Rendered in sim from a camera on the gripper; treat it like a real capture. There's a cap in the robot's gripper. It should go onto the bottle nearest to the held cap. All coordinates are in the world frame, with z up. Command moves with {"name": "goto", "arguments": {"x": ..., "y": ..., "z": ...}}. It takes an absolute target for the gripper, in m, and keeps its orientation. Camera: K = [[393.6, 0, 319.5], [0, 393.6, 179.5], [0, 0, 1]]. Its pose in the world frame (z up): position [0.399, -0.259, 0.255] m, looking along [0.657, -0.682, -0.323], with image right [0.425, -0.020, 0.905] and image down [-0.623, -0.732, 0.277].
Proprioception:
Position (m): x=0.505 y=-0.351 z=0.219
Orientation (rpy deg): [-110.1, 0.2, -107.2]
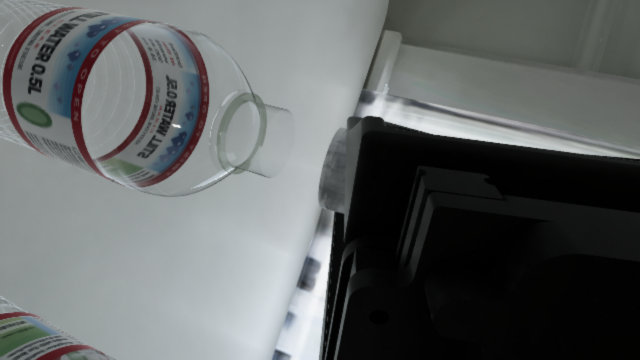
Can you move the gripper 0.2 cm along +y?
{"name": "goto", "arguments": {"x": 0.505, "y": -0.349, "z": 0.219}}
